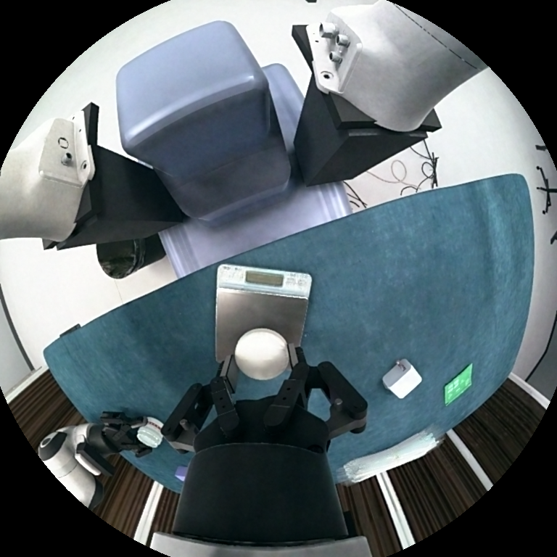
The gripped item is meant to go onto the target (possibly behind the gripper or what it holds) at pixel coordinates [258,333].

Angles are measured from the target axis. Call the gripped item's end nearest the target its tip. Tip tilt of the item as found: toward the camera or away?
As found, the tip is tilted 9° away from the camera.
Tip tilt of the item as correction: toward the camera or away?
As correction, the tip should be tilted 9° toward the camera.
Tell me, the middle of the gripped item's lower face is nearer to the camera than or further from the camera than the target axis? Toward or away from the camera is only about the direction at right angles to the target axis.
further
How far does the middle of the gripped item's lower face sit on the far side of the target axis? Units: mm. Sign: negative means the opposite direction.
6.6
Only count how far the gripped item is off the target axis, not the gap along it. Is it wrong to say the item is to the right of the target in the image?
No
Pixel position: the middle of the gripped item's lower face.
x=262, y=353
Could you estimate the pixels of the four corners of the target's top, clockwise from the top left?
x=216, y=287, x=309, y=297, x=294, y=371, x=215, y=362
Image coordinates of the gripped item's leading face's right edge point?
x=288, y=355
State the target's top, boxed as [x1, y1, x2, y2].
[215, 287, 309, 371]
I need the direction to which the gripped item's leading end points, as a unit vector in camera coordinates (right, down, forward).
[-0.01, -0.08, 1.00]
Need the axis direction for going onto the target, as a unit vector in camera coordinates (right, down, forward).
[-0.03, -0.23, 0.97]
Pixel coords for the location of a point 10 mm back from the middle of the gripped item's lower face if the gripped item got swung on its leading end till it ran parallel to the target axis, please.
x=262, y=358
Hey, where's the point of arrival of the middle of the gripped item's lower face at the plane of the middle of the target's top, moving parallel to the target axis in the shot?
x=263, y=339
